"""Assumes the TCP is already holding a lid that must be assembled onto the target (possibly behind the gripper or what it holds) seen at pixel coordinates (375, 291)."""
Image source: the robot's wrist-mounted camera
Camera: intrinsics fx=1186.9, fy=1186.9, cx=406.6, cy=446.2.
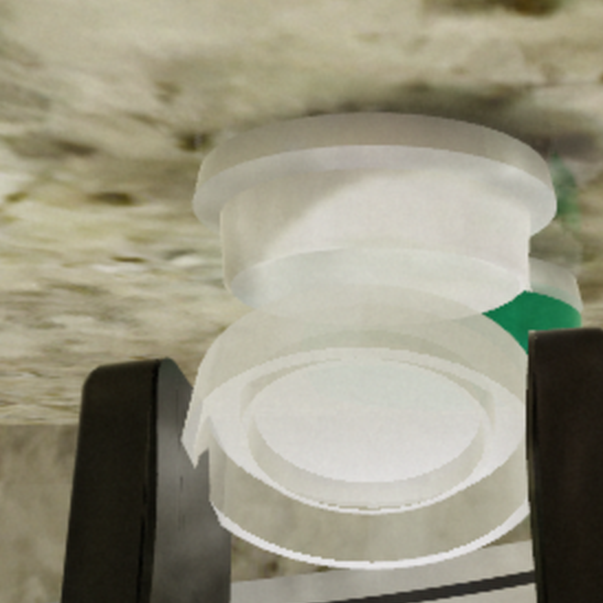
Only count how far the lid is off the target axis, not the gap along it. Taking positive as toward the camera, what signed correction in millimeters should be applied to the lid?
+2 mm
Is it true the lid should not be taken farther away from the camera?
Yes
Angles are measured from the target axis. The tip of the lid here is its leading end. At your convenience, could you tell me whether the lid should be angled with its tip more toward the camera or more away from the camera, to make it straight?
Toward
